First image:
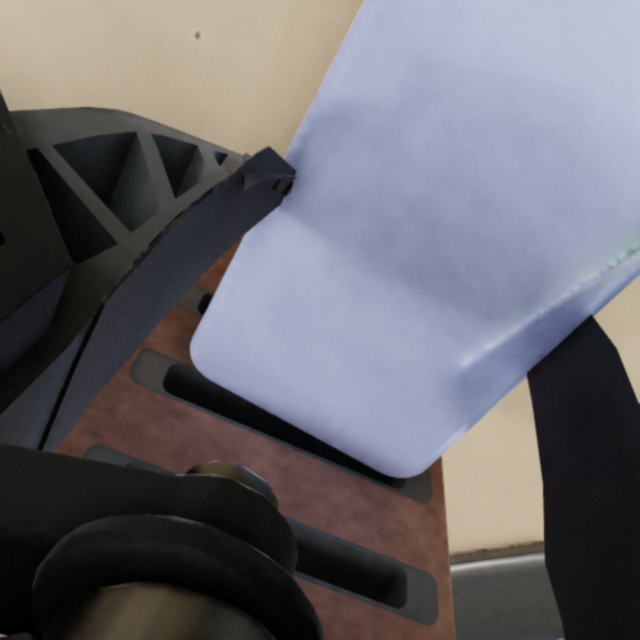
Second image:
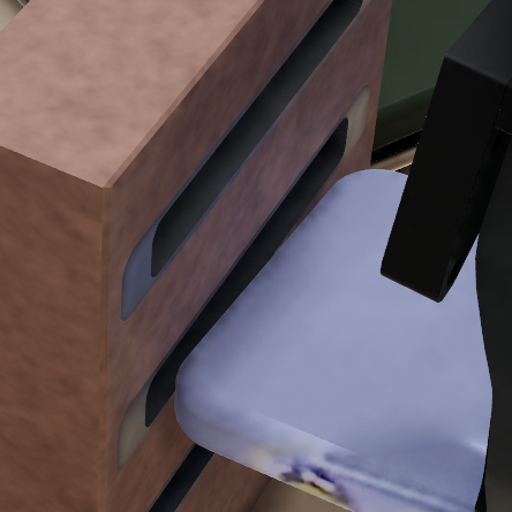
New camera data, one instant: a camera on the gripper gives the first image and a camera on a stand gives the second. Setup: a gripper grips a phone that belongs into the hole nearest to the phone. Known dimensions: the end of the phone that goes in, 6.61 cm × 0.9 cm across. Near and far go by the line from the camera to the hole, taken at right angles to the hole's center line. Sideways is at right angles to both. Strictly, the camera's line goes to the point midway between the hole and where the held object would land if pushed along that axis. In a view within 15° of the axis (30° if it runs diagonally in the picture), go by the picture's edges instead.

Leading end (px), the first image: (298, 418)
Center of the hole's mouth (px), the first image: (290, 428)
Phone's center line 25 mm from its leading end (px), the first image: (345, 357)
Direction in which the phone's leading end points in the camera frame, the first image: [-0.45, 0.66, 0.60]
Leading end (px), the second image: (259, 281)
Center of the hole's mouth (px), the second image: (252, 262)
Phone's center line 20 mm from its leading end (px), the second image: (379, 328)
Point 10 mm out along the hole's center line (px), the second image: (312, 287)
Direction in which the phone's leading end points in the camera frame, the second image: [-0.85, -0.32, 0.41]
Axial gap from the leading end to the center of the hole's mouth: 2 mm
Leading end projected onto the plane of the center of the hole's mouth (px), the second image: (248, 277)
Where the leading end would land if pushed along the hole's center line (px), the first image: (295, 423)

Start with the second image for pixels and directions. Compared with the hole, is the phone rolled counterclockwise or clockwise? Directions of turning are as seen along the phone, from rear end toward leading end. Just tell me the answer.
Clockwise

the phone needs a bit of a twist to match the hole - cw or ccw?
ccw

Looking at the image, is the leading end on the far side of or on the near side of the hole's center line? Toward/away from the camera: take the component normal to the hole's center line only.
Far side

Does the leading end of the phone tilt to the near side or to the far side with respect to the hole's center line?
Far side

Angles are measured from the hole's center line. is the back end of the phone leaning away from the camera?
no

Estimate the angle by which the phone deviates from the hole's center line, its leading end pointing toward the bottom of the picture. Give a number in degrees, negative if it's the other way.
1

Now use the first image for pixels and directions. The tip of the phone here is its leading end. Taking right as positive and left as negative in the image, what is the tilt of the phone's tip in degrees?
-2°

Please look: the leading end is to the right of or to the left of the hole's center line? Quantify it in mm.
0 mm

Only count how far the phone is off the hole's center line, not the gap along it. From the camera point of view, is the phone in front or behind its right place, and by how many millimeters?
Behind, 3 mm

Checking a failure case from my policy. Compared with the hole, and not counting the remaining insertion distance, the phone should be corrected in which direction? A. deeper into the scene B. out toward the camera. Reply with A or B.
B
